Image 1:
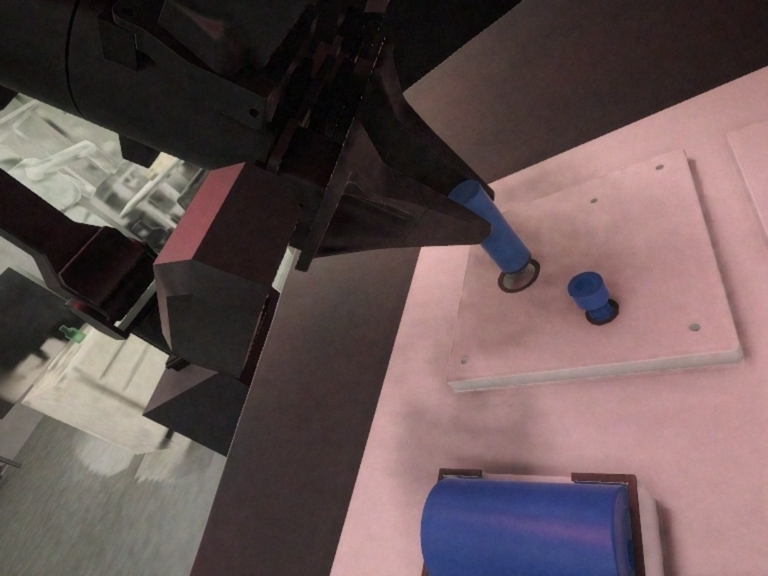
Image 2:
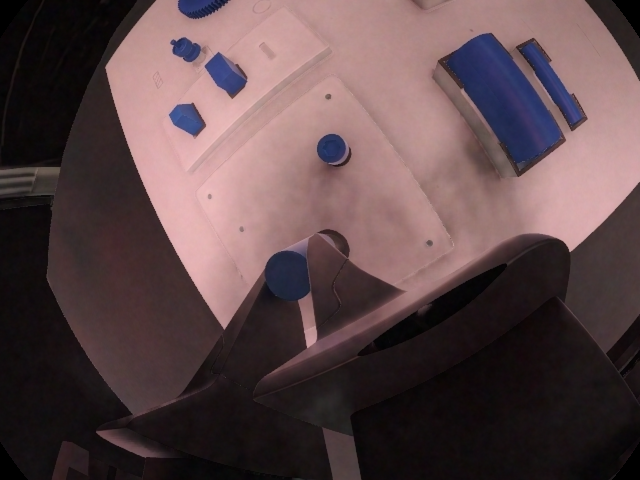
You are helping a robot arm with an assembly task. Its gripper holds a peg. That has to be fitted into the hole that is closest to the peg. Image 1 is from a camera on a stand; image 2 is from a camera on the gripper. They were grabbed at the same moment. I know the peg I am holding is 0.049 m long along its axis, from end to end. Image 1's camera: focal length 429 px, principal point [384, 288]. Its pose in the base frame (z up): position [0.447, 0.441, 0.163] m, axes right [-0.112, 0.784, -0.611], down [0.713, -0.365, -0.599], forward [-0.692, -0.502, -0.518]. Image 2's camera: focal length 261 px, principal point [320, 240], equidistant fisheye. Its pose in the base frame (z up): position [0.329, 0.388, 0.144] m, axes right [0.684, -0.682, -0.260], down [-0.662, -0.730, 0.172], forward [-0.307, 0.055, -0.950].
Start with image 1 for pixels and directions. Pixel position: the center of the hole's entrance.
[518, 275]

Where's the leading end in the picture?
[515, 261]

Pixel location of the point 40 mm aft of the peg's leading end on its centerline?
[473, 207]

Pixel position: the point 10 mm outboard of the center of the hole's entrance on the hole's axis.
[508, 262]

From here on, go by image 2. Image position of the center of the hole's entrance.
[328, 250]

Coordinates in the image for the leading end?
[319, 249]

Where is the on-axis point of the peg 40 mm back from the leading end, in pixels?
[296, 269]

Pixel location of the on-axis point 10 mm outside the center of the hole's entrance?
[324, 254]

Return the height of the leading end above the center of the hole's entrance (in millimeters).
9.0 mm

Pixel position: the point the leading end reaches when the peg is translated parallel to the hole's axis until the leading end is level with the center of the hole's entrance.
[324, 246]

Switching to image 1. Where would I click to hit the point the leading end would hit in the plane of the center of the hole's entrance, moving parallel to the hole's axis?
[524, 272]

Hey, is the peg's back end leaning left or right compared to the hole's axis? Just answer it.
Left

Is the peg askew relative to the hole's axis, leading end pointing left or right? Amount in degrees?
Right, 2°

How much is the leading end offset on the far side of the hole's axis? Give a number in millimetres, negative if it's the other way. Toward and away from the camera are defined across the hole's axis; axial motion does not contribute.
-0.8

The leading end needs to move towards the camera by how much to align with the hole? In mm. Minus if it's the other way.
-0.8

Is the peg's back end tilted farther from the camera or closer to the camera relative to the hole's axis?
Closer

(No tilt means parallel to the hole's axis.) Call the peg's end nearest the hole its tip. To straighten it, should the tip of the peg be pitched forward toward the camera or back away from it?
The tip should be pitched forward toward the camera.
